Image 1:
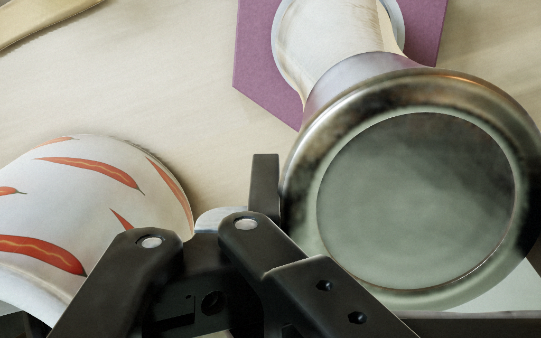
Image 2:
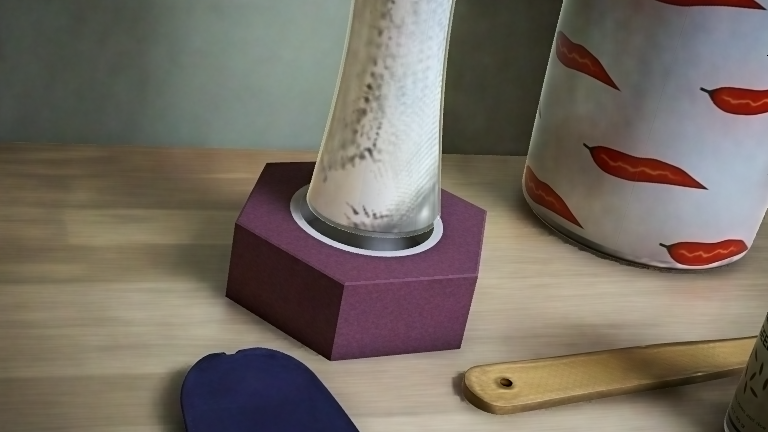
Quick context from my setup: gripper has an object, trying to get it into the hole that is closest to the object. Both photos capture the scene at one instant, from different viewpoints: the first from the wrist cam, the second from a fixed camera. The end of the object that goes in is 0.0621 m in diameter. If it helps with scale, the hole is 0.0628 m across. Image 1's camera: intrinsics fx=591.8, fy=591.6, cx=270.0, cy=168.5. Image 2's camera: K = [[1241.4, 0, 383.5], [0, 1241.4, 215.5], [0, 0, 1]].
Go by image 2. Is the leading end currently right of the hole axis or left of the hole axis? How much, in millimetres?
2.2 mm right
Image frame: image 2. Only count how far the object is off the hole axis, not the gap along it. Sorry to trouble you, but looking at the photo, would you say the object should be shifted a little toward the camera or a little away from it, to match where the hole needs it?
toward
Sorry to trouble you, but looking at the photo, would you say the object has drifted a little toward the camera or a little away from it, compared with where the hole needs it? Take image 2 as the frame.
away
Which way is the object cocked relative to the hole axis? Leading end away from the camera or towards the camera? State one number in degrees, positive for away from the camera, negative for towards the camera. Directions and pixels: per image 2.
-3
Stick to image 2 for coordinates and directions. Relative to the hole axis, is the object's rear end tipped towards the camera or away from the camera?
Away
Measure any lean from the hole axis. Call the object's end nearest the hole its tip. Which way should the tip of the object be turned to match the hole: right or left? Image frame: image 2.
Left
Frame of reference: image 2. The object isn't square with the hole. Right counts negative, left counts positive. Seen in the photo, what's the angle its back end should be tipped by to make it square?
-2°
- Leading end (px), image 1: (333, 42)
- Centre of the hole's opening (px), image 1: (337, 39)
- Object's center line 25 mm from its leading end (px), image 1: (338, 53)
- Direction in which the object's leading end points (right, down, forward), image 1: [0.00, -0.40, 0.92]
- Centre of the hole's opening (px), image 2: (367, 215)
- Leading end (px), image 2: (373, 207)
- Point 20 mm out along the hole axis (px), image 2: (374, 176)
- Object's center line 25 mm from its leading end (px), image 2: (380, 157)
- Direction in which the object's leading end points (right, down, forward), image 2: [-0.13, 0.89, 0.43]
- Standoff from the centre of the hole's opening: 3.9 mm
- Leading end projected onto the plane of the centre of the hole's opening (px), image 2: (371, 214)
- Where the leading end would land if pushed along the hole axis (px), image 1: (333, 41)
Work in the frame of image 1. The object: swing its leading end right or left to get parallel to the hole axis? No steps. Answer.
Right
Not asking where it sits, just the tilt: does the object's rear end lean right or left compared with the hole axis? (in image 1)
Right
